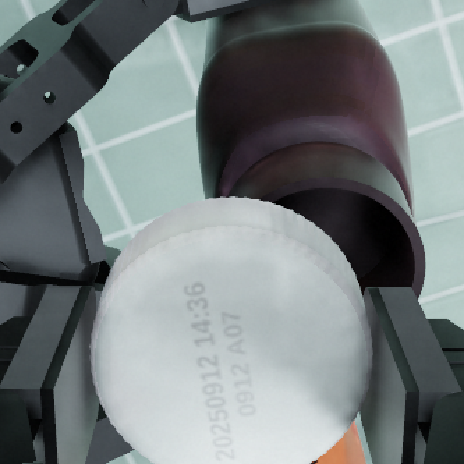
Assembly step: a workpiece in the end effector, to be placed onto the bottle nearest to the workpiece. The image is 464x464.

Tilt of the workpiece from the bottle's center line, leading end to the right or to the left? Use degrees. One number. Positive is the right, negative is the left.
0
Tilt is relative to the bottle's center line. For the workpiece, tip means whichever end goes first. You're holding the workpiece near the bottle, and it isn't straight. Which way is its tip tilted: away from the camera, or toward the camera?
away
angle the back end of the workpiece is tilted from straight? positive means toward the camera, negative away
+6°
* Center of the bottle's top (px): (322,272)
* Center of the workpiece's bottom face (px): (231,322)
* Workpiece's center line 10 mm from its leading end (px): (230,349)
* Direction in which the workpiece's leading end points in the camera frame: [0.03, -0.33, 0.94]
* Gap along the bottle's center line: 14.3 mm
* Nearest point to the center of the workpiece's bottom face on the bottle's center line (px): (330,313)
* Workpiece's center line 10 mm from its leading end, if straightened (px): (231,355)
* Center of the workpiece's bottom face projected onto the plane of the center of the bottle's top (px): (231,280)
